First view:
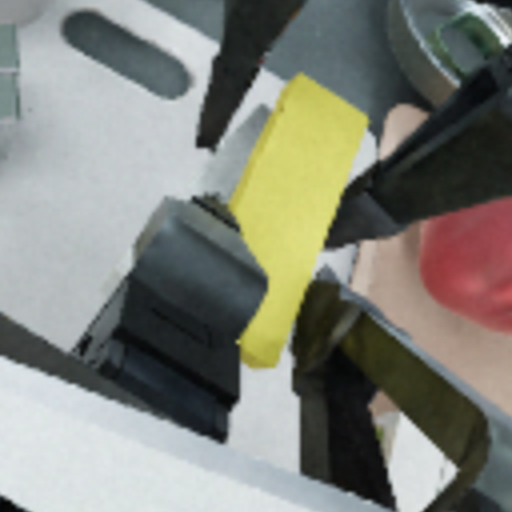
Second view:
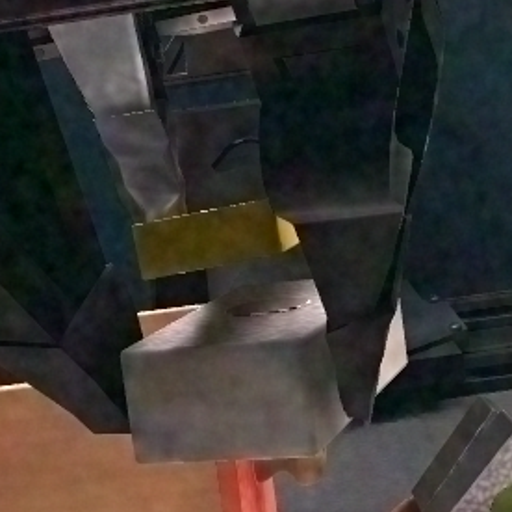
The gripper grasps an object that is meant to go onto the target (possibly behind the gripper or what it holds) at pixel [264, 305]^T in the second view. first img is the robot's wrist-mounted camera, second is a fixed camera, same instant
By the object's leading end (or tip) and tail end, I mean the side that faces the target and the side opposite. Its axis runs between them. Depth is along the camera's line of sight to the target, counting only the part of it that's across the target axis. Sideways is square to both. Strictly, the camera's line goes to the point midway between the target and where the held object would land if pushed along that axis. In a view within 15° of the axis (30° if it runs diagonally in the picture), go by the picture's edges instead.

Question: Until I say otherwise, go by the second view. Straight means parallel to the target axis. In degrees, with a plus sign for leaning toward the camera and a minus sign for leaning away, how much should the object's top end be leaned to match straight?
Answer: +5°

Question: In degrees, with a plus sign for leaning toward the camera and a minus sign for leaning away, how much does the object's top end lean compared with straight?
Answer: -5°

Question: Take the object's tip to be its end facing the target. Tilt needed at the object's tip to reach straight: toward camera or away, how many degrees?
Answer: Away, 5°

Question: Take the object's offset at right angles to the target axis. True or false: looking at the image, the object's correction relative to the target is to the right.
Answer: True

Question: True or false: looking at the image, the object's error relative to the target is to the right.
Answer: False

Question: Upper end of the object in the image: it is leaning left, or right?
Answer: left
